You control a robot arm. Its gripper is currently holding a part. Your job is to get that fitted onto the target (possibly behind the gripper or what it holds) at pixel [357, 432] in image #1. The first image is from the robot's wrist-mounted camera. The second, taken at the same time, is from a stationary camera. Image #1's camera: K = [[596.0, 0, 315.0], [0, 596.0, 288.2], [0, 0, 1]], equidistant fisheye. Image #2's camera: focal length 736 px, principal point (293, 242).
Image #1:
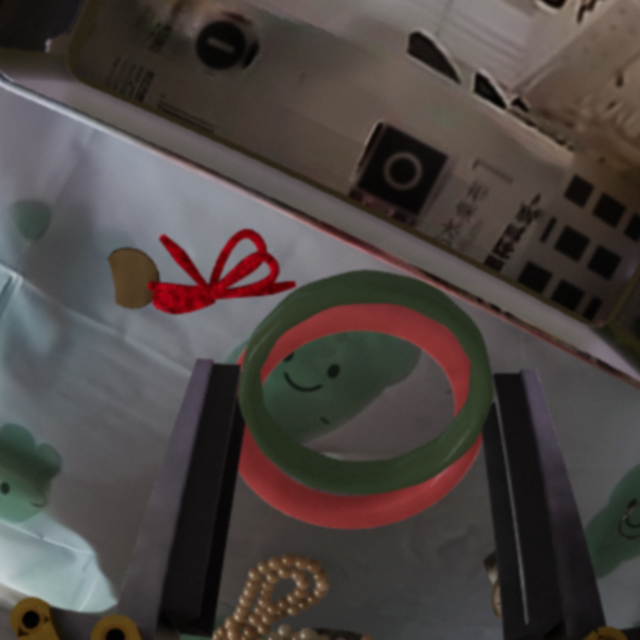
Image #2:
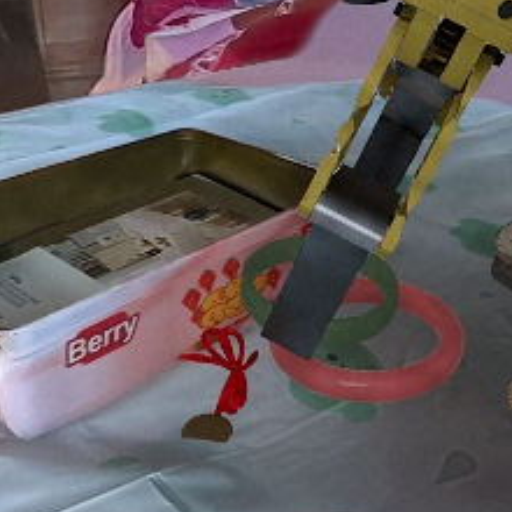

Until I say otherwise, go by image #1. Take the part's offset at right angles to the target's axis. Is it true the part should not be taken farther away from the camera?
No
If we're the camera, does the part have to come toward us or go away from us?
away from us
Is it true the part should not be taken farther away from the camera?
No
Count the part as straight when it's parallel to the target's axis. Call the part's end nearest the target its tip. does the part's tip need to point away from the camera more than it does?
yes
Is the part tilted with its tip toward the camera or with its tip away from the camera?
It's tilted 7° with its tip toward the camera.
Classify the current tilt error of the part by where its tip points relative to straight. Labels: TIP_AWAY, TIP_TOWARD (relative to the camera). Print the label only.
TIP_TOWARD
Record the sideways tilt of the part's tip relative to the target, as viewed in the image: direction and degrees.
Right, 3°
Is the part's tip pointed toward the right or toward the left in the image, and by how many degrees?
Toward the right, 3°
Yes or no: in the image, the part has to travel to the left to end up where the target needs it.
Yes
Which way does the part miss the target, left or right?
right
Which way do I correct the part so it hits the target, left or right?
left
